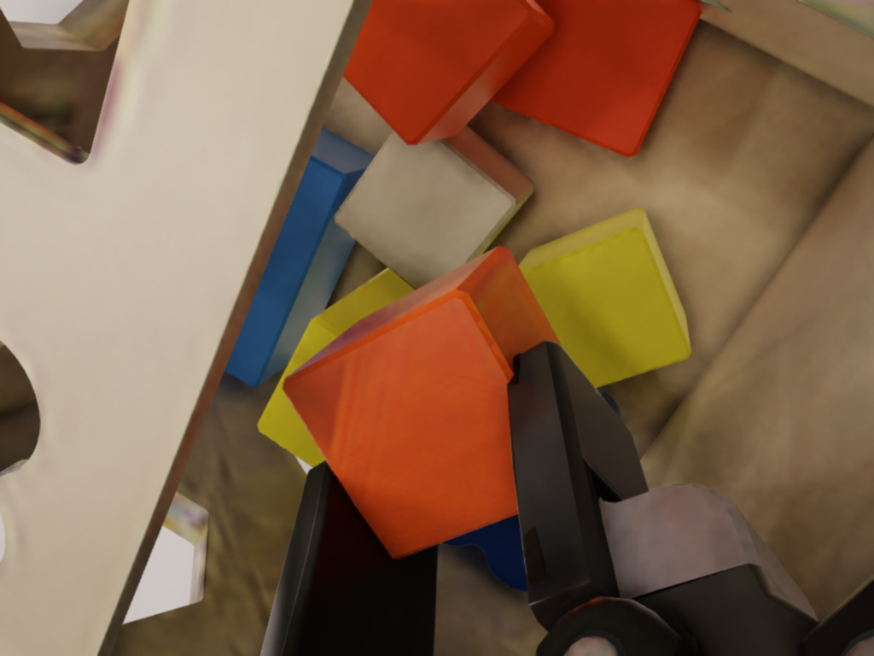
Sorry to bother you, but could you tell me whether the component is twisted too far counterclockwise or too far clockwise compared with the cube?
Counterclockwise
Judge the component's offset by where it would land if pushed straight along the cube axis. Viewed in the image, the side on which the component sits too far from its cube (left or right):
Left
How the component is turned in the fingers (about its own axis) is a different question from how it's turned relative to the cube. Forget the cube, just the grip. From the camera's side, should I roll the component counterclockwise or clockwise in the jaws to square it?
counterclockwise
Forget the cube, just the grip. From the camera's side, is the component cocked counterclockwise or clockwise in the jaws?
clockwise
